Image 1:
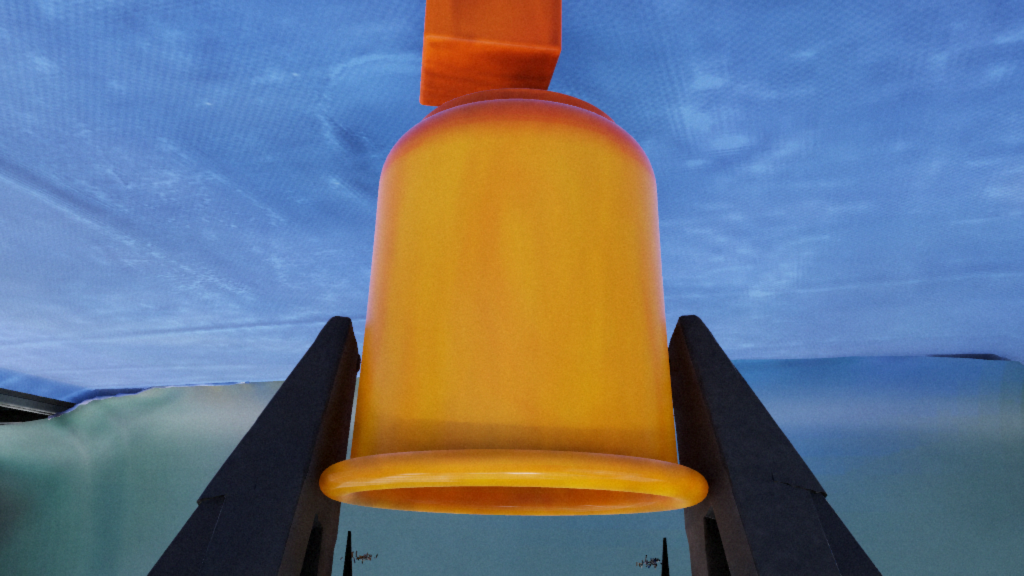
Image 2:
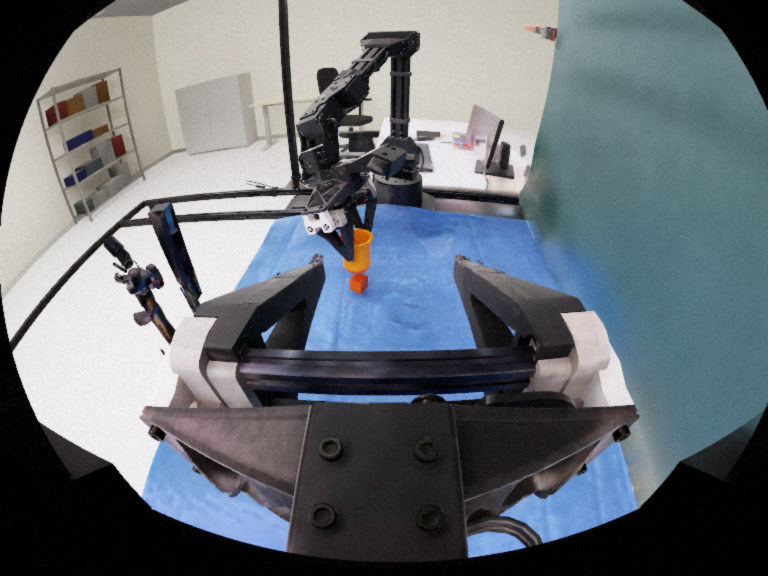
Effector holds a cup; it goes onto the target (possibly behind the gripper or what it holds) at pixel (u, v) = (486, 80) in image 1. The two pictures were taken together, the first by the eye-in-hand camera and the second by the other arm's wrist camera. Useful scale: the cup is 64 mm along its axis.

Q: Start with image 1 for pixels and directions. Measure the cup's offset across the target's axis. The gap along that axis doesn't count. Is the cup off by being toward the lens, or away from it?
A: Toward the lens, 4.6 mm.

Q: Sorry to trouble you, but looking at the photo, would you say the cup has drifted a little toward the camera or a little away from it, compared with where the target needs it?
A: toward

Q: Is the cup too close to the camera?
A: Yes.

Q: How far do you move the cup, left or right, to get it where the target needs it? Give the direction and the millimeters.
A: 6.5 mm left

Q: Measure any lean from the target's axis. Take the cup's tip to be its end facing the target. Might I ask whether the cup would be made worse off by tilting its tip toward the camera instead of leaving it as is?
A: No
